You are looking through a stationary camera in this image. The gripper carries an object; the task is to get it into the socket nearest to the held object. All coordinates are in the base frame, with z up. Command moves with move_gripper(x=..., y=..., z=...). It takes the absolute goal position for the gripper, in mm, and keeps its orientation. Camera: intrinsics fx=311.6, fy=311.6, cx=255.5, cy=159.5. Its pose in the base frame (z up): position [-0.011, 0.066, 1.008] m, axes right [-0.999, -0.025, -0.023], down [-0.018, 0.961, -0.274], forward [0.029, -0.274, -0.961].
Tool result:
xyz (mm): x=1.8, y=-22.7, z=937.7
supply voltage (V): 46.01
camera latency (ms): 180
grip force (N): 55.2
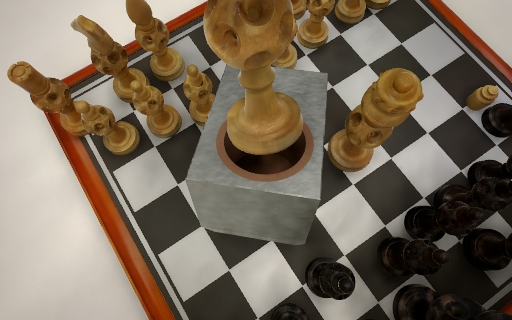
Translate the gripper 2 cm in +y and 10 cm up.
move_gripper(x=1.8, y=-2.7, z=1037.7)
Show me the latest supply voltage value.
46.01 V
